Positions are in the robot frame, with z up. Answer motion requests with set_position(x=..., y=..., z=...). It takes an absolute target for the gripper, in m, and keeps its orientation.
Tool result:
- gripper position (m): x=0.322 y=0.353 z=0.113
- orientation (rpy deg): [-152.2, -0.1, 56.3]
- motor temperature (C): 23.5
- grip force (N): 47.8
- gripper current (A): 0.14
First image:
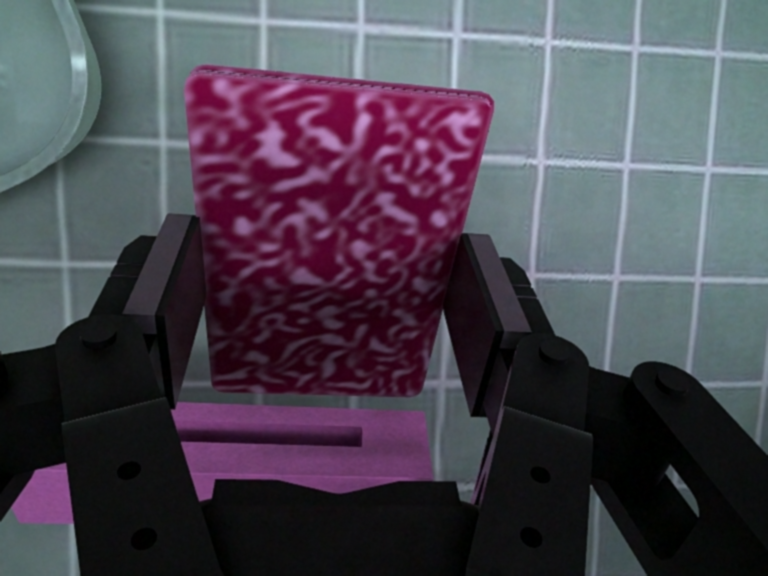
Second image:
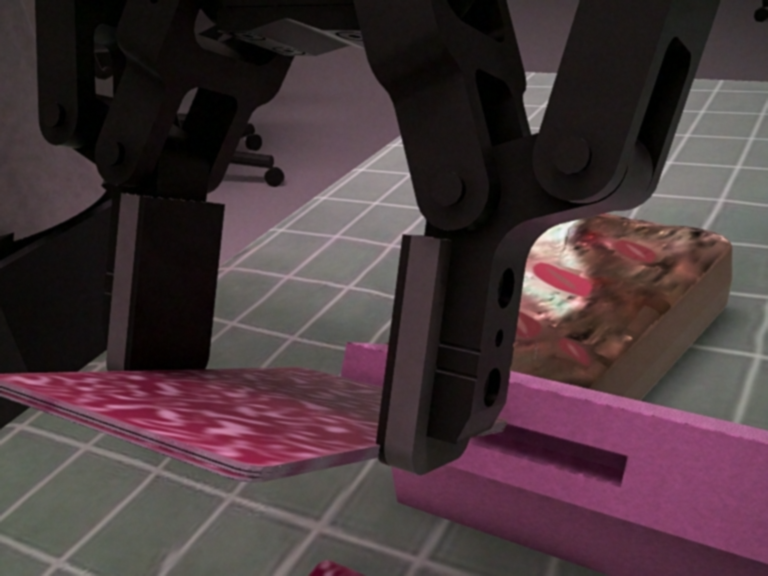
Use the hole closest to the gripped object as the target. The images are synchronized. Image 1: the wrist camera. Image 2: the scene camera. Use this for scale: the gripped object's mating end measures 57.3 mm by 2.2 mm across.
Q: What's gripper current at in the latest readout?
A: 0.14 A
